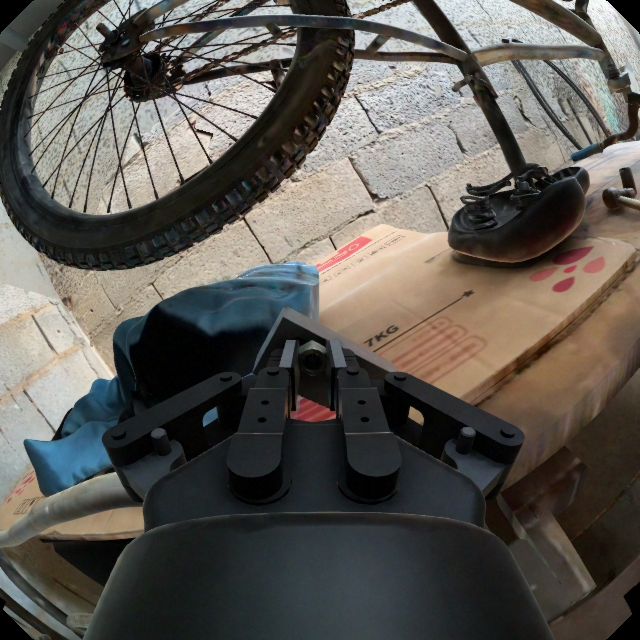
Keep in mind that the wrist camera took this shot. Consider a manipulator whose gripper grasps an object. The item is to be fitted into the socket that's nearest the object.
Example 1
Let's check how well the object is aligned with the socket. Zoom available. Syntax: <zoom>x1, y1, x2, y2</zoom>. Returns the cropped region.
<zoom>270, 300, 380, 410</zoom>
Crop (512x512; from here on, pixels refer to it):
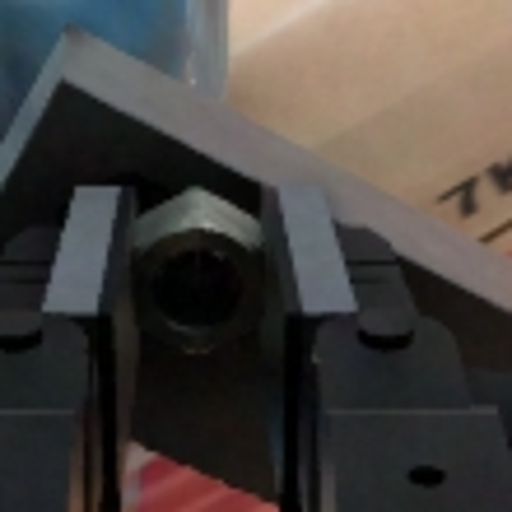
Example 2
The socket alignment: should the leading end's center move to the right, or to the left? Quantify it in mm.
7.9 mm left
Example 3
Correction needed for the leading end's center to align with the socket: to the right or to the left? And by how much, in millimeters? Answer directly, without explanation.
7.9 mm left
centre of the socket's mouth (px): [128, 246]
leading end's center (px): [195, 252]
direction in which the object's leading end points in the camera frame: [-0.03, -0.26, 0.96]
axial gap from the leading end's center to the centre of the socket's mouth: 3.1 mm
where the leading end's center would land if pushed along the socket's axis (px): [194, 242]
